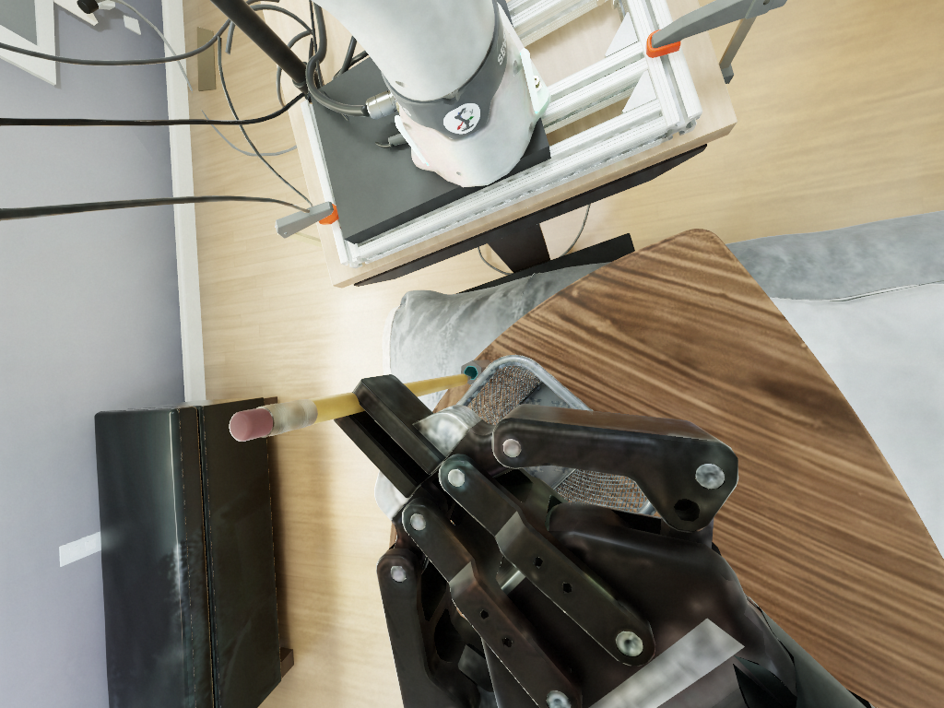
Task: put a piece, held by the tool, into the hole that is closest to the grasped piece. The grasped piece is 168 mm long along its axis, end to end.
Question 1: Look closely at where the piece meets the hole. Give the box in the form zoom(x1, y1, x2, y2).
zoom(420, 340, 520, 440)
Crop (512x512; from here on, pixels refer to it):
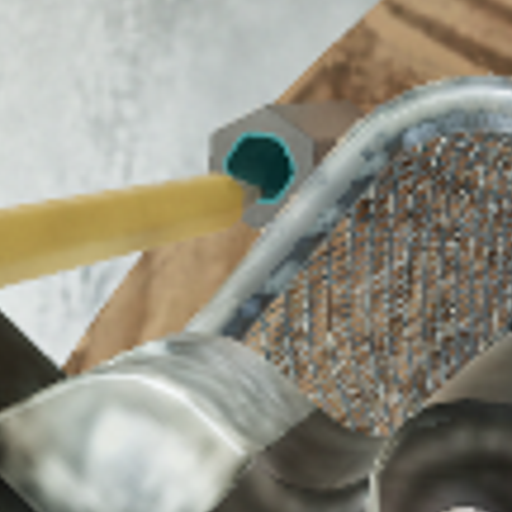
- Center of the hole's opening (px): [259, 167]
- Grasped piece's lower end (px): [261, 192]
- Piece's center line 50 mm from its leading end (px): [116, 222]
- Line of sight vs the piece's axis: 19 deg
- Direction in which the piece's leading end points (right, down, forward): [0.31, 0.00, 0.95]
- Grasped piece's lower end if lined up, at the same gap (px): [243, 170]
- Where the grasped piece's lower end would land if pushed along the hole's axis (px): [277, 189]
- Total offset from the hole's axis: 3.9 mm
